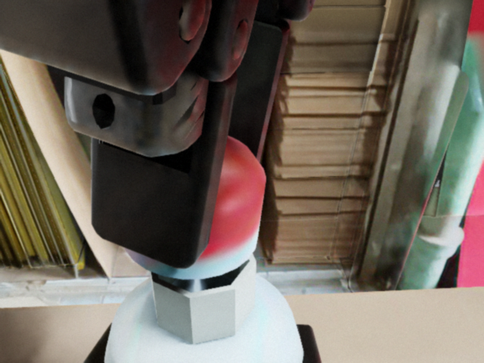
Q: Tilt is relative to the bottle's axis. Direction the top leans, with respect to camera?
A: Away from the camera.

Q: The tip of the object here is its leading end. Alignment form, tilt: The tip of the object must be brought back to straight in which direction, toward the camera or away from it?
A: The tip must be brought back 2° away from the camera.

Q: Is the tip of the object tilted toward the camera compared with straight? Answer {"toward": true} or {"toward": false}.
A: {"toward": true}

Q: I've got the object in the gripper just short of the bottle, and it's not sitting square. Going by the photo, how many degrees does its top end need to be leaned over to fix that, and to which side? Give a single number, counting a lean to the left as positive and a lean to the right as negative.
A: 6°

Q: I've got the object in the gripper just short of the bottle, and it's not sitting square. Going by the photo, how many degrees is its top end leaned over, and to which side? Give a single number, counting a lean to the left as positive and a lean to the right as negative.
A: -6°

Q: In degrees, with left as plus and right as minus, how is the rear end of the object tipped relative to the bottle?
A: -6°

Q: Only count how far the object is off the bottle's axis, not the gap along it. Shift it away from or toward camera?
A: Toward

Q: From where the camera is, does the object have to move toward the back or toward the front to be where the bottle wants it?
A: front

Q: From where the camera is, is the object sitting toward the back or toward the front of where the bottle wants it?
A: back

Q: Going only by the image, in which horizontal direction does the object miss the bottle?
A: Leftward

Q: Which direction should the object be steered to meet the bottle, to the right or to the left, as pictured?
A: It should be steered to the right.
